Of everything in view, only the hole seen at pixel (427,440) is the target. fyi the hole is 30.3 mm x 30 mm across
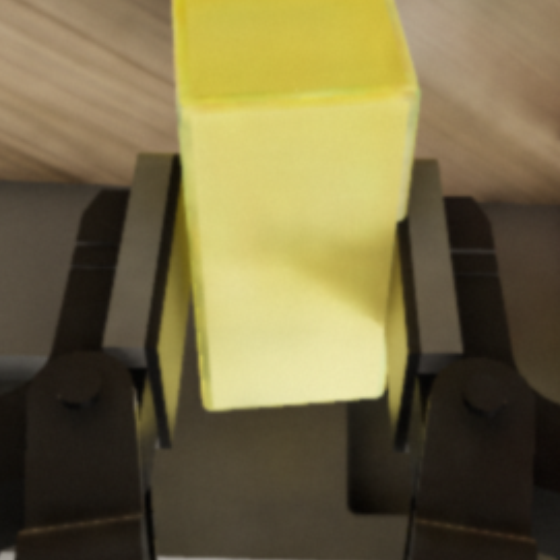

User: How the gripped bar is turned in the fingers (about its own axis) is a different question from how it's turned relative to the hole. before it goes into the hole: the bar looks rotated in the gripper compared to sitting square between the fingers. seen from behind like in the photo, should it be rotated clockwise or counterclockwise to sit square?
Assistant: clockwise
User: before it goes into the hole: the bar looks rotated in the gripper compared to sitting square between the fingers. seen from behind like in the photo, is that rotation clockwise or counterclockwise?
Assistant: counterclockwise
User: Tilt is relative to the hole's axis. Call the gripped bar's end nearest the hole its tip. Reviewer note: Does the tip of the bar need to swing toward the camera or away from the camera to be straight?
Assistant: The tip needs to swing 7.9° away from the camera.
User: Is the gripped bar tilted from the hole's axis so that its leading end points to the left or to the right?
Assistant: Right
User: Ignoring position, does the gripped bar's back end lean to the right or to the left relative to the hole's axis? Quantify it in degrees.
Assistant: 3.6° left
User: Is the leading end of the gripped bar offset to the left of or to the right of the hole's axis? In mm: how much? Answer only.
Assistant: 28 mm left
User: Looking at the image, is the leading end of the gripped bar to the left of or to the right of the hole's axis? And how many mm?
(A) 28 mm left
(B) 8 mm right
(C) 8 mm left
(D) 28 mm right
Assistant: A
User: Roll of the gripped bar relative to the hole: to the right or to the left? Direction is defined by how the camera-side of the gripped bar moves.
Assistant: Right
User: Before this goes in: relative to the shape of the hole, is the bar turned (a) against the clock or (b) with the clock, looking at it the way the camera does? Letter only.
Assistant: a
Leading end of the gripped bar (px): [286, 338]
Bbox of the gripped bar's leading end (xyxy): [195, 270, 385, 415]
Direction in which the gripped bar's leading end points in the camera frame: [-0.02, 0.68, 0.73]
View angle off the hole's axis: 27.4°
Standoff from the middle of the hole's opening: 27 mm
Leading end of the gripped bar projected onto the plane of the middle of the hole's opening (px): [280, 413]
